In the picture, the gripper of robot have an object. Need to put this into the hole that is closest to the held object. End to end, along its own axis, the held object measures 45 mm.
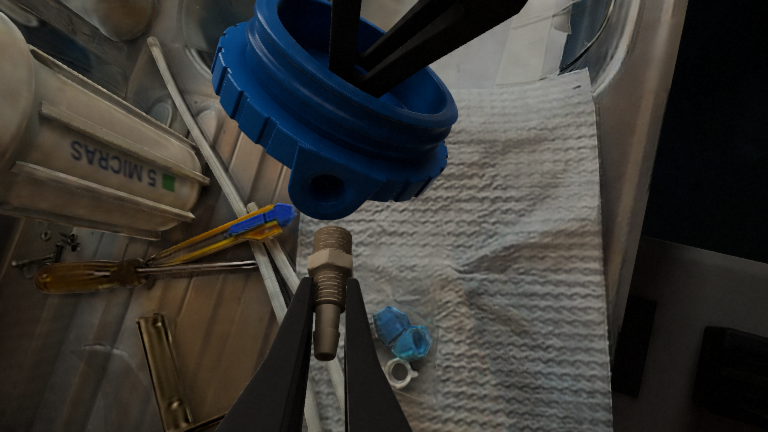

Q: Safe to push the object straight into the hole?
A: Not yet. Swing the object's back end 8° toward the viewer, pivoting on its leading end. Move the object 3.3 mm to the left and 7.9 mm toward the viewer. Then slide it straight in.

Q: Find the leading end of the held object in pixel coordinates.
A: (333, 236)

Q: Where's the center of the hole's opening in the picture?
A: (326, 192)

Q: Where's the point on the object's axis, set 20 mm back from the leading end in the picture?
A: (329, 284)

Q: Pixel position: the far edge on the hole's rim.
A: (325, 210)

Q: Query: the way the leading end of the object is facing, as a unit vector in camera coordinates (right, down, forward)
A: [-0.02, -0.75, 0.66]

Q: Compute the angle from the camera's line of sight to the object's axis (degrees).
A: 52

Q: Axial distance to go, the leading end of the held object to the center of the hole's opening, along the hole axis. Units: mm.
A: 14.5 mm

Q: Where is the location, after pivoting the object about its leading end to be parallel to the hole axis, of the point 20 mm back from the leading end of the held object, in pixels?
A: (331, 279)
